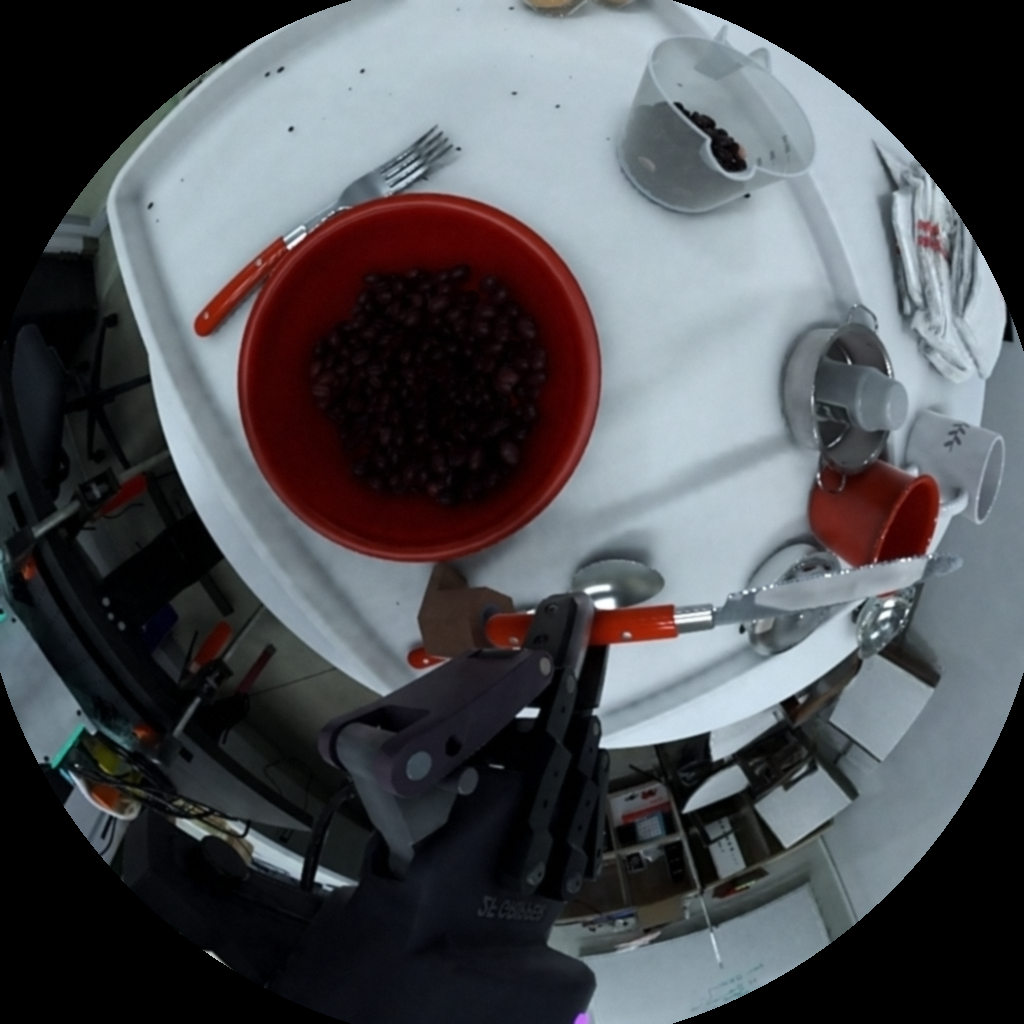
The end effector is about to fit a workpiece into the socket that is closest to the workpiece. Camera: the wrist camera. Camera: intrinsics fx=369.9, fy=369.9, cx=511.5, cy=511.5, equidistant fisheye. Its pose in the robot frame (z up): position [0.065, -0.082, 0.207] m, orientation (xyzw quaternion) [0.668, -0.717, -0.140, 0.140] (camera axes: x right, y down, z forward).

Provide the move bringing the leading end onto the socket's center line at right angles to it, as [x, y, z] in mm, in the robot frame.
[-3.1, -5.1, -6.7]
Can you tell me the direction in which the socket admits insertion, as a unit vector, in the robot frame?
[-0.35, 0.82, -0.45]
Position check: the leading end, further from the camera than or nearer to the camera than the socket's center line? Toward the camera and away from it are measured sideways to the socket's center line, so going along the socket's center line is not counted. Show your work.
Leading end at [488, 631], socket at [495, 626]
Gap along the axis ≈ 2.6 mm
Pushed straight in, it lands at [484, 631]
Its miss has a component of 11.5 px nearer to the camera
Scale that way ≈ 1.33 px/mm
Offset = 11.5 / 1.33 = 8.6 mm
So: Nearer
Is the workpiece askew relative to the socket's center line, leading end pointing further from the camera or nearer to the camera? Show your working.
Leading end at [488, 631]
50 mm back along its center line: [588, 628]
If it were straight, that would be at [584, 628]
The difference has a component of 4.0 px further from the camera
At about 1.07 px/mm, that's 4.0 / 1.07 = 3.7 mm
Its tail end leans asin(3.7 / 50) = 4° that way, so its leading end points nearer to the camera
So: Nearer
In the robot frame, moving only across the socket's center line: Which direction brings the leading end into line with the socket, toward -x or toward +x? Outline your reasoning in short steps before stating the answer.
Move toward the bottom of the picture ≈ -2.2 mm, along [-0.75, 0.04, 0.65]
Move further from the camera ≈ 8.7 mm, along [-0.55, -0.57, -0.60]
x: -2.2 × -0.75 + 8.7 × -0.55 = -3.1 mm
So: -x
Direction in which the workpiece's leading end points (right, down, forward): [-0.84, 0.18, 0.51]
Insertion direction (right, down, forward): [-0.80, 0.20, 0.57]
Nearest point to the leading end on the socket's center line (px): [500, 626]
